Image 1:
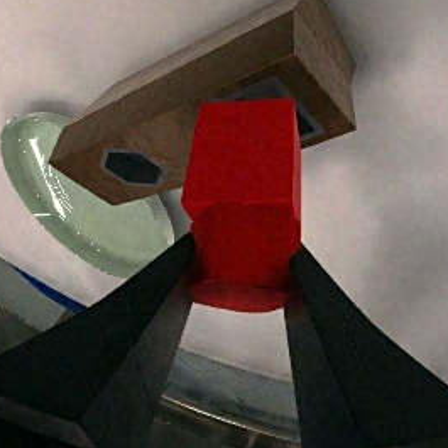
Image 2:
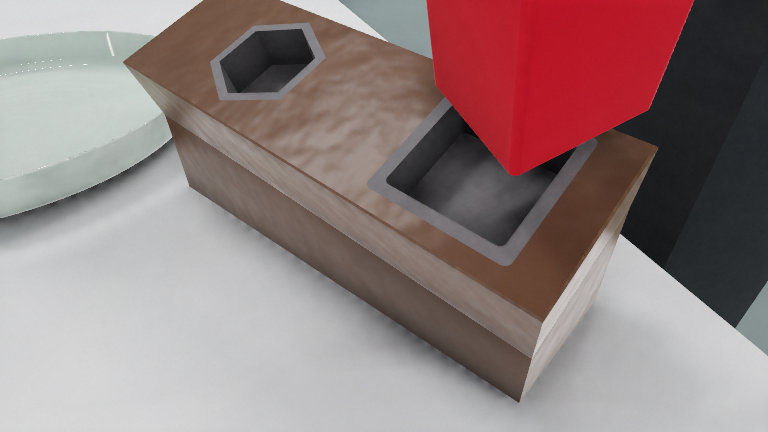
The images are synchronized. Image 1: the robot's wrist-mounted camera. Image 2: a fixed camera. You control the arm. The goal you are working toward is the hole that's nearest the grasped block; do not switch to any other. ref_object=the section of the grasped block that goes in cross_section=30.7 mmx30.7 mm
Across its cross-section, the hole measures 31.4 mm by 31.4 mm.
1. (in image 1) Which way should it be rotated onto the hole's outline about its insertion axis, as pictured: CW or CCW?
CCW
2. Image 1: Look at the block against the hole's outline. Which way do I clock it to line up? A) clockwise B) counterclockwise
B
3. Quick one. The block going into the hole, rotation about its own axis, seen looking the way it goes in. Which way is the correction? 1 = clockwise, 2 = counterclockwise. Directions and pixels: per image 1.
2
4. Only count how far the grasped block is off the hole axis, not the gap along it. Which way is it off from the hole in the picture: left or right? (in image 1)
Left
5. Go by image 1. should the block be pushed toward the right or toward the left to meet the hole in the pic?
toward the right
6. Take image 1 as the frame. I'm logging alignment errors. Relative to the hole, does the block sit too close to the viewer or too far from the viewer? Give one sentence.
It sits too close to the viewer.
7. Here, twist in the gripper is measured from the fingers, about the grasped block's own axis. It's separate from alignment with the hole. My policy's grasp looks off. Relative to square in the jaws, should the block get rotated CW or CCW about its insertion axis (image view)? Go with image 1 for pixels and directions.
CW
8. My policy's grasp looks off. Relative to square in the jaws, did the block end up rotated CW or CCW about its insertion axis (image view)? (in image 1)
CCW
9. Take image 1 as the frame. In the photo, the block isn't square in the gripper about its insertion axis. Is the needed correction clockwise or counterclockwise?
Clockwise
